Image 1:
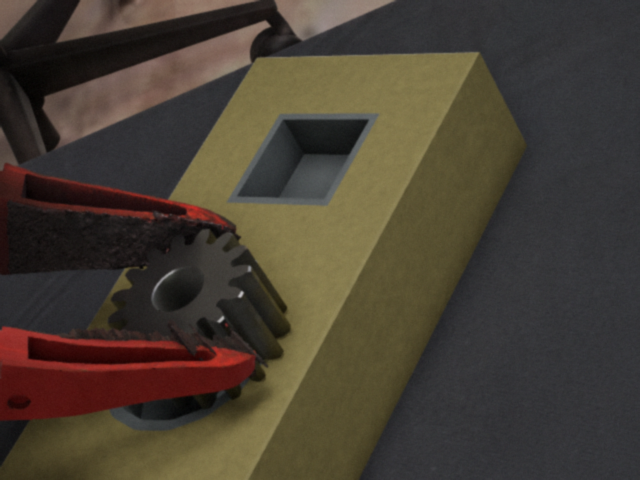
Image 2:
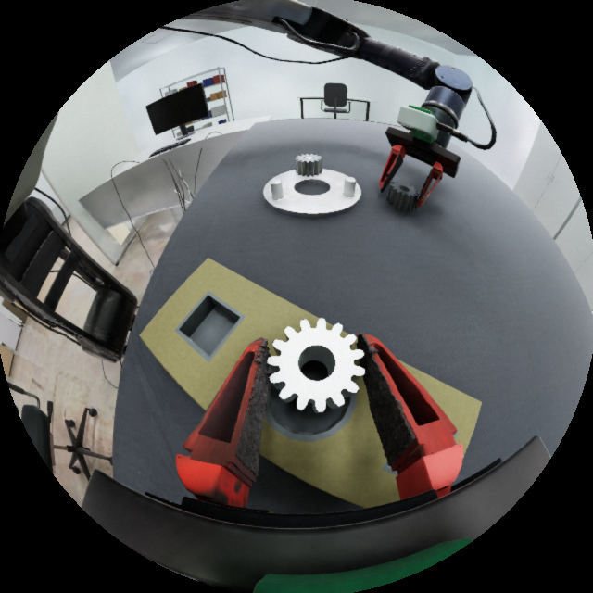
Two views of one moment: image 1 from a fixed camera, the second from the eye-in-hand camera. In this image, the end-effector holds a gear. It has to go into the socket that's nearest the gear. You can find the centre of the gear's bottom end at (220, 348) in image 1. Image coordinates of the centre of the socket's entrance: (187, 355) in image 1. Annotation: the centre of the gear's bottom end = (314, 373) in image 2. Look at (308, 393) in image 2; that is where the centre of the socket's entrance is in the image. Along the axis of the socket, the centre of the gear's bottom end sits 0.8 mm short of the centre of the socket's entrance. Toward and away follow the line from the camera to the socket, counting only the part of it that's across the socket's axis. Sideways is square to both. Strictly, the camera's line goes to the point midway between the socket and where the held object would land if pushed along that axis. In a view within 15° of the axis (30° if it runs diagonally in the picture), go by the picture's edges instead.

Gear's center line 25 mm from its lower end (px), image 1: (178, 289)
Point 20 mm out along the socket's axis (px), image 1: (152, 307)
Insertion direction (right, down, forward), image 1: [0.42, 0.67, 0.61]
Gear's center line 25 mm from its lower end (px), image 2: (317, 362)
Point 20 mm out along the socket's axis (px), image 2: (307, 389)
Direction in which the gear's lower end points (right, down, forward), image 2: [0.03, 0.53, 0.85]
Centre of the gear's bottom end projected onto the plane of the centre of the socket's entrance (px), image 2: (314, 374)
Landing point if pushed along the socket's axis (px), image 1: (222, 349)
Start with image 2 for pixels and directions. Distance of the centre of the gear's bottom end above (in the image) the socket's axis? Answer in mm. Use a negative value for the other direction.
10.5
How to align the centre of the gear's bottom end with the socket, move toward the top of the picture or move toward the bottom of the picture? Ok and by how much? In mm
Down, 10.5 mm
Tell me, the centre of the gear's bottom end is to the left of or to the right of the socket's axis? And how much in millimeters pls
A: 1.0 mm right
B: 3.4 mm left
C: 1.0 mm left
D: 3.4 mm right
D
